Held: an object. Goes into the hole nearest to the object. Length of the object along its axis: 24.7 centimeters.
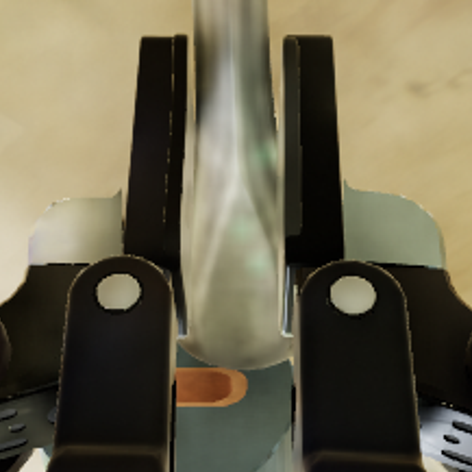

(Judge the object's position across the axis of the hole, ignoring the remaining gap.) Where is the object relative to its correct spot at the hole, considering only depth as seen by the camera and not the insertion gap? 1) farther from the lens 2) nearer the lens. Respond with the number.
2
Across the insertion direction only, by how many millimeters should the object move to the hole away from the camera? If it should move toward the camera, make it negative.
+3 mm
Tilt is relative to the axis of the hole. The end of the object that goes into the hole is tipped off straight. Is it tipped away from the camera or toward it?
away
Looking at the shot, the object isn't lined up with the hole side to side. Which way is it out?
Right
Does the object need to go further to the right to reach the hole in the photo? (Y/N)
N
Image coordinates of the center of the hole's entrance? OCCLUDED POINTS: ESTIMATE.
(161, 386)
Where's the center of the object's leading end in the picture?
(243, 364)
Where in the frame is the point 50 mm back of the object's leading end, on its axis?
(237, 196)
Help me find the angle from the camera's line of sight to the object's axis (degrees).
33°
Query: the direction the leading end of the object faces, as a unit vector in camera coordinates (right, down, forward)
[0.10, 0.64, 0.76]
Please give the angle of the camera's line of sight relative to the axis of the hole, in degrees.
38°
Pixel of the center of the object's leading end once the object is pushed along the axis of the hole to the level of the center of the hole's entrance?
(244, 391)
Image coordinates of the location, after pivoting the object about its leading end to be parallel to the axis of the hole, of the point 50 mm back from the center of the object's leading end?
(236, 175)
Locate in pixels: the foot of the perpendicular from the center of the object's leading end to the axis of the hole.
(158, 359)
